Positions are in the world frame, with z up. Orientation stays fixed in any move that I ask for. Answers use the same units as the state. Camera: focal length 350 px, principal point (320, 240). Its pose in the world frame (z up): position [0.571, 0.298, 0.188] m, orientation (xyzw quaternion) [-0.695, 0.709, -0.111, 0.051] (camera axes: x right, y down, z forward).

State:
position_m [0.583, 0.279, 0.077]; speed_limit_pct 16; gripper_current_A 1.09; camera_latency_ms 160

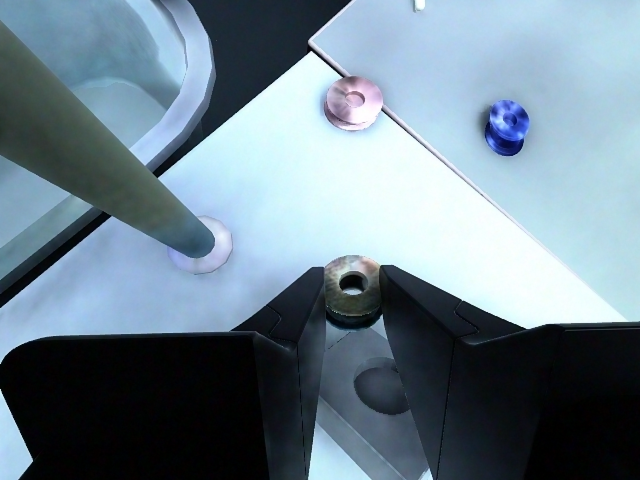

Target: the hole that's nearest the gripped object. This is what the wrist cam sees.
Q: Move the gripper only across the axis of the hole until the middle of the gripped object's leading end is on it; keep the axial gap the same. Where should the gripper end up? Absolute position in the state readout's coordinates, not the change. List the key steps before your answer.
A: Now at [0.583, 0.279, 0.077]
Move by [-0.007, -0.015, 0.007]
x: 0.583 - 0.007 = 0.576
y: 0.279 - 0.015 = 0.264
z: 0.077 + 0.007 = 0.084
=> [0.576, 0.264, 0.084]
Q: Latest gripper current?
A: 1.09 A
